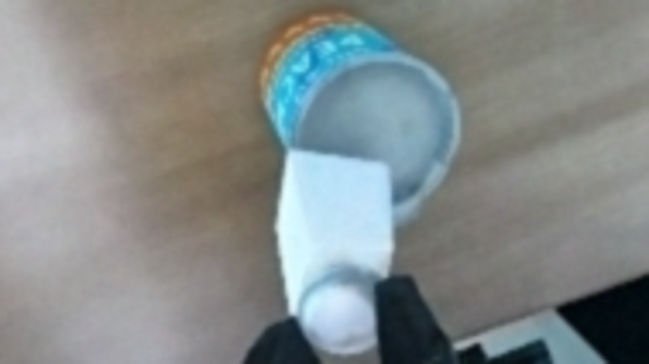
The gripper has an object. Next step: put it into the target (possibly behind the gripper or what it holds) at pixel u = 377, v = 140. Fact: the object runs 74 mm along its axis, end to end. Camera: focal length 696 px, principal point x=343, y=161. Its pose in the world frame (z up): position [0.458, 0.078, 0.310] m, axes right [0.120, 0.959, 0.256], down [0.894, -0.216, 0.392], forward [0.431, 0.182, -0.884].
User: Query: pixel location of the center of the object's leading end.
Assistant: x=329, y=194

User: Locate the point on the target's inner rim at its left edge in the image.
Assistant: x=297, y=148

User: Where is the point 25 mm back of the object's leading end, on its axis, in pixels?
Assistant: x=335, y=230

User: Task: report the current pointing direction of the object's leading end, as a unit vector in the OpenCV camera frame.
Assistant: [-0.09, -0.44, 0.90]

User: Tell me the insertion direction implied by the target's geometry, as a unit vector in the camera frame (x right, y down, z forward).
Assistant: [-0.26, -0.39, 0.88]

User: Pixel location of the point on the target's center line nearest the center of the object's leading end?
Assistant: x=381, y=145

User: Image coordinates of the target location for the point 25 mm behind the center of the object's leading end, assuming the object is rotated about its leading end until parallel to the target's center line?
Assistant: x=347, y=226

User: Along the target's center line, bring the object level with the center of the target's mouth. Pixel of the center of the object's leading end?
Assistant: x=326, y=189

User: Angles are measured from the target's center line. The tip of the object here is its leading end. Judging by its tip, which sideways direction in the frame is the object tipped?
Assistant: Right

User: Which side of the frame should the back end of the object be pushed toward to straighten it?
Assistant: Right

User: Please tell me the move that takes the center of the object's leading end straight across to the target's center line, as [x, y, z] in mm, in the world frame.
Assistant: [-15.4, 21.8, 0.0]

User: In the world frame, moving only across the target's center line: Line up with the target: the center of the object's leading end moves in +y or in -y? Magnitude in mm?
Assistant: 21.8 mm +y

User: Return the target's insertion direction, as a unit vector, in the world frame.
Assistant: [0.00, 0.00, -1.00]

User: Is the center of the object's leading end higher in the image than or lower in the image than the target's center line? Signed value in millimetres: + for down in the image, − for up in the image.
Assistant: +17.9

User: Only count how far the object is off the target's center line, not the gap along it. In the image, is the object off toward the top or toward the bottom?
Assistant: Bottom

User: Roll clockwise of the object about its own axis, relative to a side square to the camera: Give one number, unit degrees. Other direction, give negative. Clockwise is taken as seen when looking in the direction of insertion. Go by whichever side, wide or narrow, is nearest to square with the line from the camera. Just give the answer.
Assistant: +19

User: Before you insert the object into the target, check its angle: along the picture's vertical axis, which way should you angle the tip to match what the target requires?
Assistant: Down

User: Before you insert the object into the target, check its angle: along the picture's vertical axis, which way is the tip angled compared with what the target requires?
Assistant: Up
